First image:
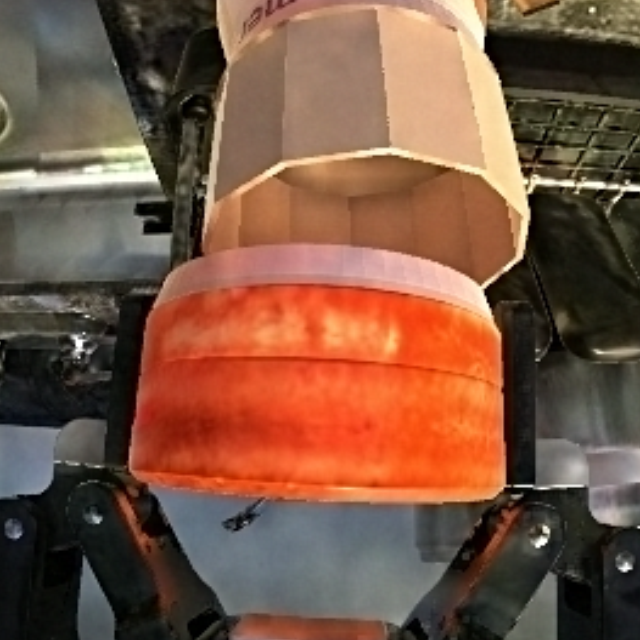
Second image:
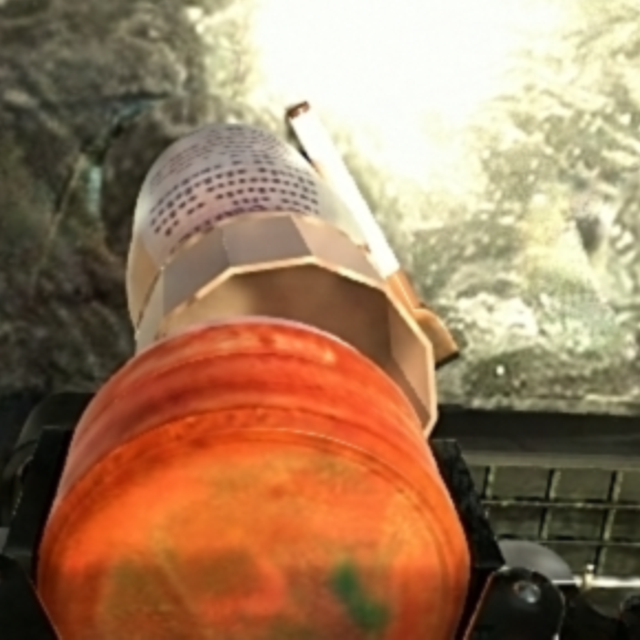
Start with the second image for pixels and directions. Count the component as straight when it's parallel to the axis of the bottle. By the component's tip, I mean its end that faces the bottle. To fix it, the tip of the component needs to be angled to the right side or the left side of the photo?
It needs to be angled to the left side.
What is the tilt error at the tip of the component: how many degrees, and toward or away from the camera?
7° toward the camera
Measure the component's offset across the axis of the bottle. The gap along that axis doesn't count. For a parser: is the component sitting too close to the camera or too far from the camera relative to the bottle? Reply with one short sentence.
It is too far from the camera.
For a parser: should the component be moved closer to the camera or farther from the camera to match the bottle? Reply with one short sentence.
It should be moved closer to the camera.
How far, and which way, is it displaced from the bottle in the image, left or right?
10.8 mm left
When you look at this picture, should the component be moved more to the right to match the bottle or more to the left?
right
